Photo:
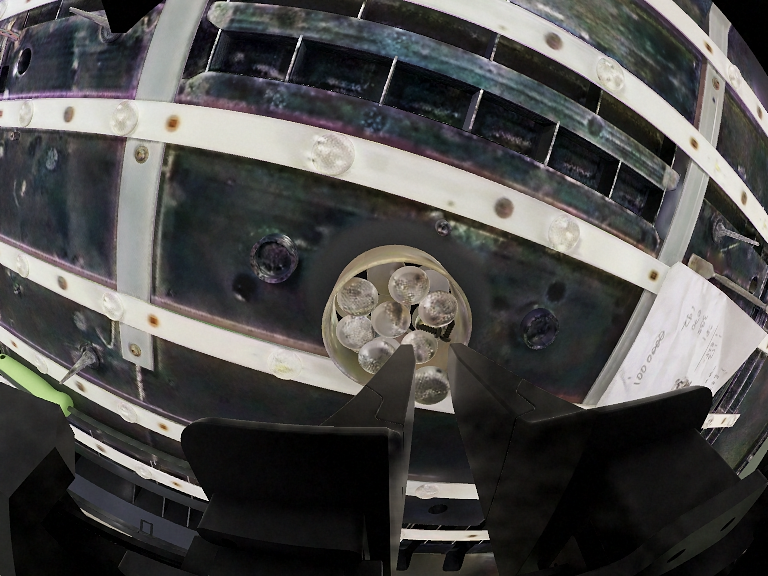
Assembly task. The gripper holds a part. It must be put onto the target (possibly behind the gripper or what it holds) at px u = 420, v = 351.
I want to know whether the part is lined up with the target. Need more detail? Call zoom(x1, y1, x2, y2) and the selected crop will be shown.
zoom(380, 320, 480, 420)
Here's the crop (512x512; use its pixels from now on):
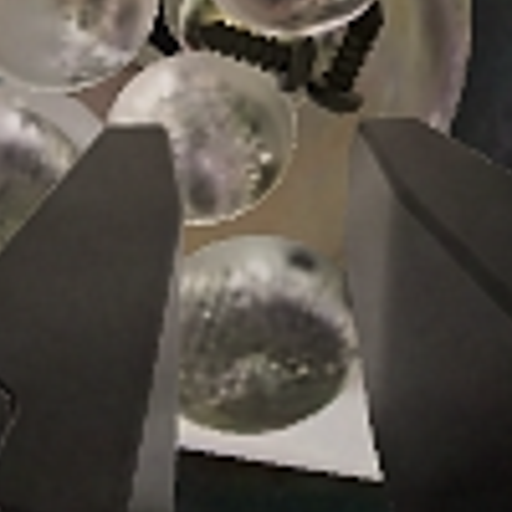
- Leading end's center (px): [251, 330]
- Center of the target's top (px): [205, 161]
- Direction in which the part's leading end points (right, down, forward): [0.03, -0.30, 0.95]
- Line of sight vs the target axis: 33°
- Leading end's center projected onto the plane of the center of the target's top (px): [211, 163]
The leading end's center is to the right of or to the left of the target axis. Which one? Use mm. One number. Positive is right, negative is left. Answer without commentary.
0.4
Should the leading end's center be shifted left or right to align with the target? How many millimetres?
0.4 mm left
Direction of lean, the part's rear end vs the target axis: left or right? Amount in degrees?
3° left
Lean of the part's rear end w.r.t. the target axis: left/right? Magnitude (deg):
3° left
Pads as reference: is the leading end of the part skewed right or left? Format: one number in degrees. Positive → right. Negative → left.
1
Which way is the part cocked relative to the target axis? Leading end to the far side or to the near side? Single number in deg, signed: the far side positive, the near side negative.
4
